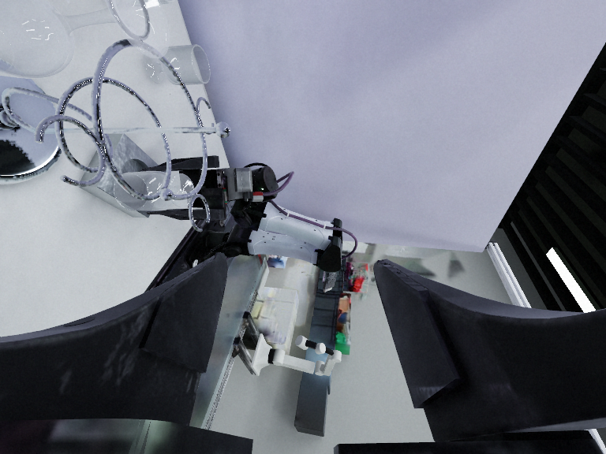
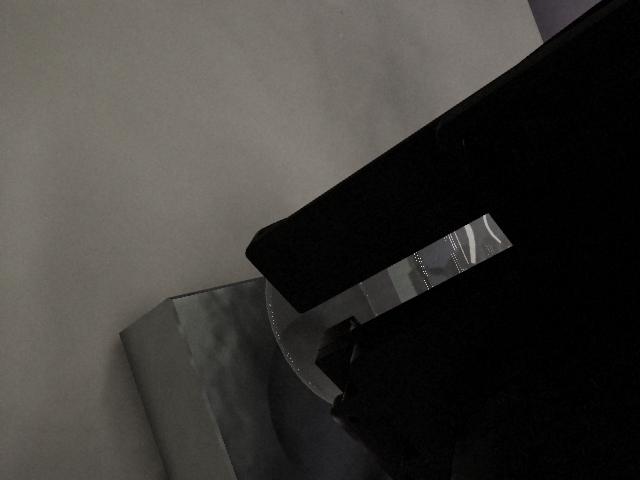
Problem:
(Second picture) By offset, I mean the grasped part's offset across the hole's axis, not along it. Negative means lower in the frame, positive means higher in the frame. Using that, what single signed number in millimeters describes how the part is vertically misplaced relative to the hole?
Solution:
+30 mm
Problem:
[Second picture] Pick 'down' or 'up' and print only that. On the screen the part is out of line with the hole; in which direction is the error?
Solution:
up
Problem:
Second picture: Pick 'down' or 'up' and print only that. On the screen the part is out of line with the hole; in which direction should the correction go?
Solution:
down
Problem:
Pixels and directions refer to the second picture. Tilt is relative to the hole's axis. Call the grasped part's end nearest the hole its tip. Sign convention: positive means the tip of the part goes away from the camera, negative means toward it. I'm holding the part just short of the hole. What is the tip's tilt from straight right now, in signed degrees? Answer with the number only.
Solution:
-7
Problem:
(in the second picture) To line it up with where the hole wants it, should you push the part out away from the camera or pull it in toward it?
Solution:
Pull in
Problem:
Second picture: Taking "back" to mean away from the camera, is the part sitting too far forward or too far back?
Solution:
too far back
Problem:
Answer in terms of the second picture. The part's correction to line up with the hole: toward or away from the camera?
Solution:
Toward
